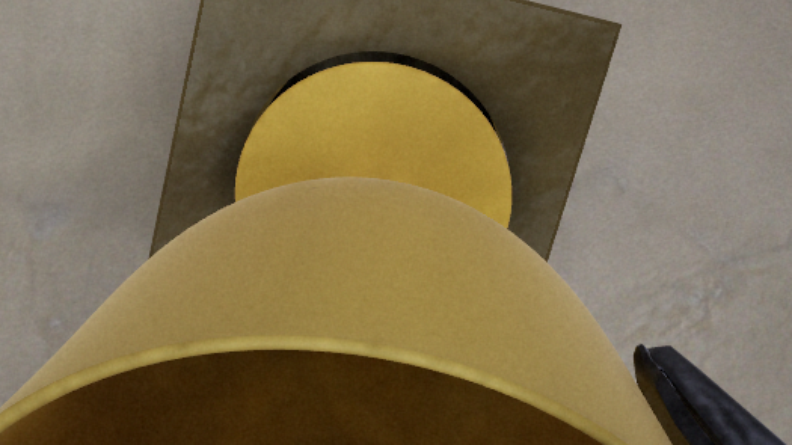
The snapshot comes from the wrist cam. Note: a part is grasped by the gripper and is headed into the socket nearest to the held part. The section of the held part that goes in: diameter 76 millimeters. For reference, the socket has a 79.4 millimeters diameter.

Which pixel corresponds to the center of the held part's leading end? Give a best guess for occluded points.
[372, 198]
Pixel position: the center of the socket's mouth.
[372, 188]
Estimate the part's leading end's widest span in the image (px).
275 px
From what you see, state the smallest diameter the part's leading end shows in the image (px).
261 px
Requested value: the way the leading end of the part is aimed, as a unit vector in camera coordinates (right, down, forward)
[0.05, -0.27, 0.96]
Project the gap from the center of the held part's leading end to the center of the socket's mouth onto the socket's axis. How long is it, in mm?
Hard to tell when looking along the axis: probably 0 to 18 mm. A side view would help.
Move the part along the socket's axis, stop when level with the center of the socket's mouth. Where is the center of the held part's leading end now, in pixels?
[374, 186]
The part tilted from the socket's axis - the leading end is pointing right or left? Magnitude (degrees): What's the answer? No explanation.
Left, 1 degree
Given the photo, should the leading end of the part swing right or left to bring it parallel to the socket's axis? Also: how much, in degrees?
Right, 1 degree
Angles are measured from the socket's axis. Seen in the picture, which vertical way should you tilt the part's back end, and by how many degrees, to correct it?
Up, 3°
